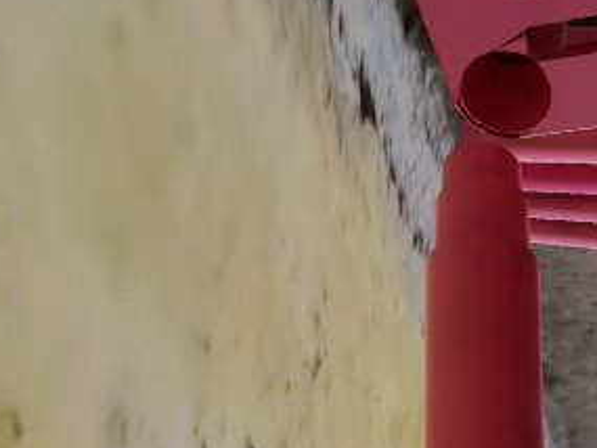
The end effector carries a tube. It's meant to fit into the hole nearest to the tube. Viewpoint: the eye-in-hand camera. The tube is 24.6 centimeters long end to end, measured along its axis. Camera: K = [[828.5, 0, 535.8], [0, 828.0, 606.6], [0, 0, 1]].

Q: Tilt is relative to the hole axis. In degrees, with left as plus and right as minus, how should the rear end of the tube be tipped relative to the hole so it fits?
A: +7°
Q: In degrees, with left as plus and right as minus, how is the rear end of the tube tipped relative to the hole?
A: -7°
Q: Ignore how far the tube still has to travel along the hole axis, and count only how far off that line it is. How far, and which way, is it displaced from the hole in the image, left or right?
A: 3.2 mm left
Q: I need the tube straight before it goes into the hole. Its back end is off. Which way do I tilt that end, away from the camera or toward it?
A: Toward the camera.
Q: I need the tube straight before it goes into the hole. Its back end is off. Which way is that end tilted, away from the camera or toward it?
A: Away from the camera.
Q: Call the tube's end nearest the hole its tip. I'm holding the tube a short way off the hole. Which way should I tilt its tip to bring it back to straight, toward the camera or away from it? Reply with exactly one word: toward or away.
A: away
